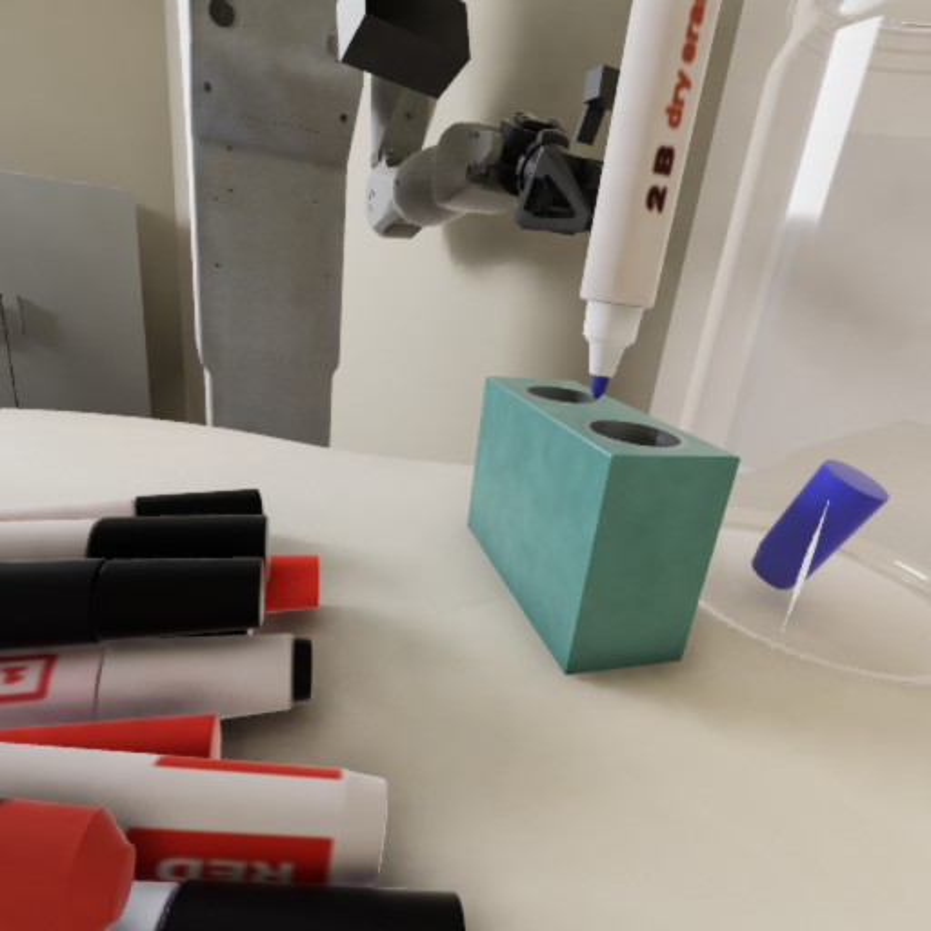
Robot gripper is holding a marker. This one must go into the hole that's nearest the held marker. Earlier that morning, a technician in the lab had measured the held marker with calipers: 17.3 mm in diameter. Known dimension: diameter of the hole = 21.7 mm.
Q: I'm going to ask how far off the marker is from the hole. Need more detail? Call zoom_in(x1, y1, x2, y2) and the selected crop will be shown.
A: zoom_in(390, 160, 790, 560)
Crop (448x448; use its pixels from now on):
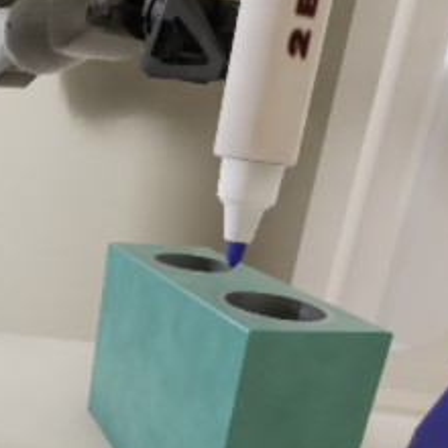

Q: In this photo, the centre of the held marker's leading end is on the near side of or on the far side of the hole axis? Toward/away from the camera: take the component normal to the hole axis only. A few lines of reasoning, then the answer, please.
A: Leading end at (232, 266), hole at (274, 305)
Gap along the axis ≈ 5.6 mm
Pushed straight in, it lands at (227, 290)
Its miss has a component of 6.3 px to the far side
Scale that way ≈ 1.02 px/mm
Offset = 6.3 / 1.02 = 6.2 mm
So: far side

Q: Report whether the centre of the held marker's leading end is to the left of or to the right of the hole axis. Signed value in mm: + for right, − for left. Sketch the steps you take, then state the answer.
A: Leading end at (232, 266), hole at (274, 305)
Gap along the axis ≈ 5.6 mm
Pushed straight in, it lands at (227, 290)
Its miss has a component of 49.2 px left
Scale that way ≈ 4.64 px/mm
Offset = 49.2 / 4.64 = 10.6 mm
So: -10.6

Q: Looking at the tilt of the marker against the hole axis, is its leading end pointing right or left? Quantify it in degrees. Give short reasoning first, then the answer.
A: Leading end at (232, 266)
50 mm back along its center line: (281, 21)
If it were straight, that would be at (280, 21)
The difference has a component of 1.2 px right
At about 5.16 px/mm, that's 1.2 / 5.16 = 0.2 mm
Its tail end leans asin(0.2 / 50) = 0° that way
So: 0 degrees

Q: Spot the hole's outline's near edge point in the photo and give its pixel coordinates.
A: (274, 318)

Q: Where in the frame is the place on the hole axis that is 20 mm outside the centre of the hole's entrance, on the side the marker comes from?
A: (295, 212)

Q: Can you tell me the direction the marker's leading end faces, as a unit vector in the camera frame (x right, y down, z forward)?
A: [-0.12, 0.94, 0.33]

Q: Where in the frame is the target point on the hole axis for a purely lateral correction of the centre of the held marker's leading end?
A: (280, 280)

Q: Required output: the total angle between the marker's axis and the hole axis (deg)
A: 0
